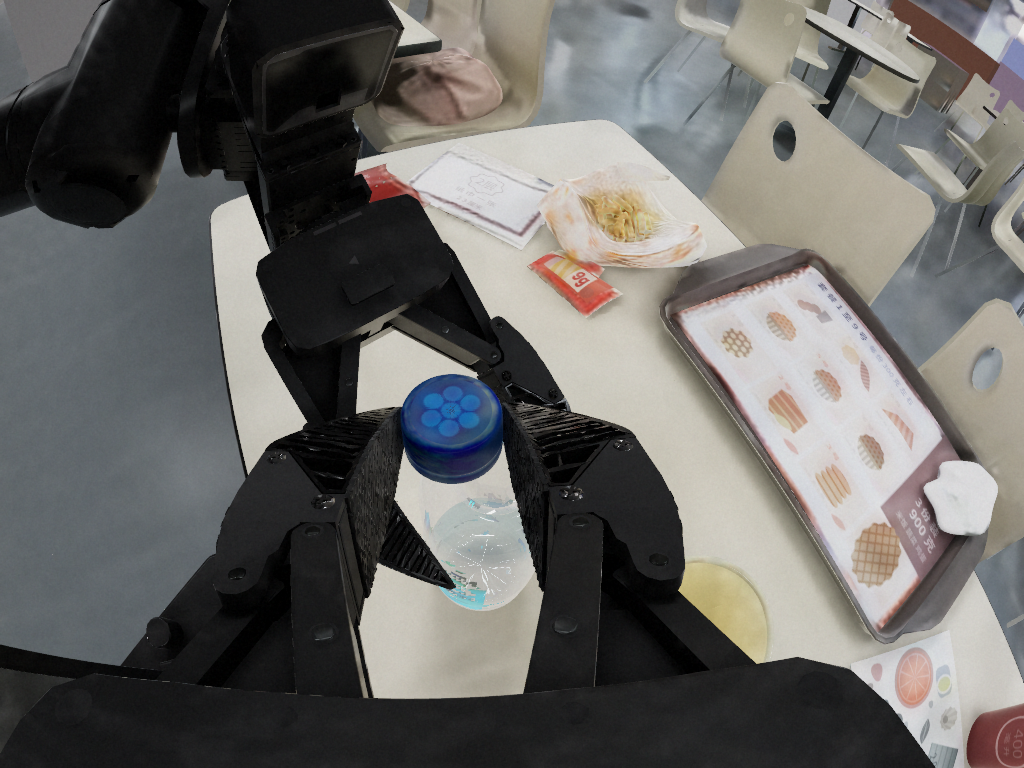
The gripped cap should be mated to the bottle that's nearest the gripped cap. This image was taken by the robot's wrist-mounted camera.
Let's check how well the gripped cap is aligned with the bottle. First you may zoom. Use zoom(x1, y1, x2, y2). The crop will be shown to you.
zoom(310, 360, 570, 620)
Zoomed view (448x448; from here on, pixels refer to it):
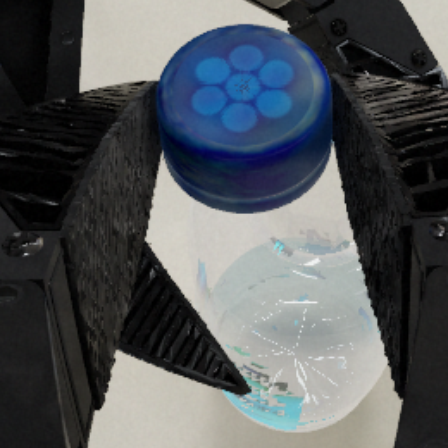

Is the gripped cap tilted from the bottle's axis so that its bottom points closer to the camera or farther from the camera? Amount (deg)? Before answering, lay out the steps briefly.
If it were straight, the gripped cap would be seen about 25° from end-on
It's seen about 34° from end-on
Its rear end leans 34 - 25 = 9° farther from the camera, so its bottom points closer to the camera
So: Closer, 9 degrees

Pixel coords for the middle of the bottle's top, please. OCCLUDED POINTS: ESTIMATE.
(322, 165)

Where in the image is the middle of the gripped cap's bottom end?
(247, 141)

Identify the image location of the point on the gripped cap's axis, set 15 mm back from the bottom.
(243, 92)

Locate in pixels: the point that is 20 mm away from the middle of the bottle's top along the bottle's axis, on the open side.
(328, 120)

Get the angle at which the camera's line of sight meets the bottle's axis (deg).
24 degrees

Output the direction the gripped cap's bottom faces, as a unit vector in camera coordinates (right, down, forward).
[-0.05, 0.65, 0.76]

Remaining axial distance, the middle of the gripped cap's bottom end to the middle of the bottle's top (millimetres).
10.9 mm

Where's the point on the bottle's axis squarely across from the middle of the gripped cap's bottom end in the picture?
(325, 142)

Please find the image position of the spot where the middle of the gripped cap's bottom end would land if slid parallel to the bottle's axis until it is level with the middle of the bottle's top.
(248, 164)
